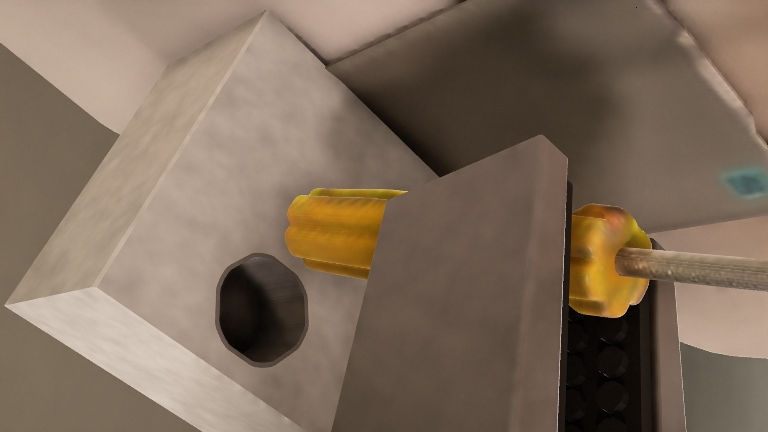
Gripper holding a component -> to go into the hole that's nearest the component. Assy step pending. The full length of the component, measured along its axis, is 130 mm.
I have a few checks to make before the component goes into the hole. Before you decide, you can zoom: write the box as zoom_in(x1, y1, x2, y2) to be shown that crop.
zoom_in(110, 32, 510, 432)
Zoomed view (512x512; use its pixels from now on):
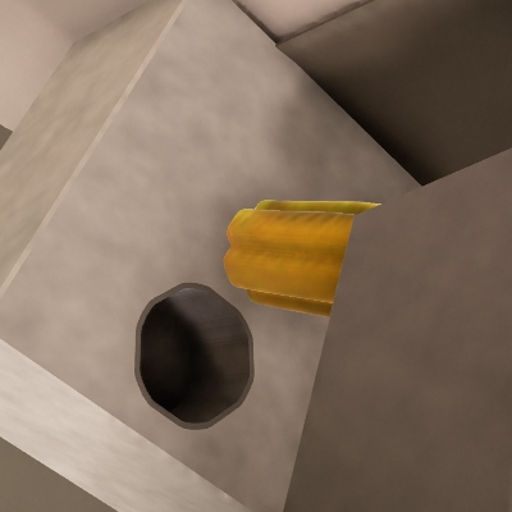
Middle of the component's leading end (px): [259, 249]
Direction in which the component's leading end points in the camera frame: [-0.61, -0.04, 0.79]
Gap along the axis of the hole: 19.3 mm
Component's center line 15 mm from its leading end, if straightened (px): [342, 230]
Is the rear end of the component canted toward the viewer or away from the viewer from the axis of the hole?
Toward
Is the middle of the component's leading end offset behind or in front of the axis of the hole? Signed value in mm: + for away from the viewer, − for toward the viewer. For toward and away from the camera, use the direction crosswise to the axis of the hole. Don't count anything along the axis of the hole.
-1.7
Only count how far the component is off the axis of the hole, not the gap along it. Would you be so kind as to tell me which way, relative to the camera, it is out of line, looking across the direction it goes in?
Toward the camera
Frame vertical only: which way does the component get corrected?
Toward the bottom
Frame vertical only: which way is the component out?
Toward the top
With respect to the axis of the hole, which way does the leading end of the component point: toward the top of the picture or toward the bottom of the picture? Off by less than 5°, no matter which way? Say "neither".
Up
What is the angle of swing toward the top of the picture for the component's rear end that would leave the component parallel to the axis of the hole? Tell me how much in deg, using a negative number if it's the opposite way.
10.5
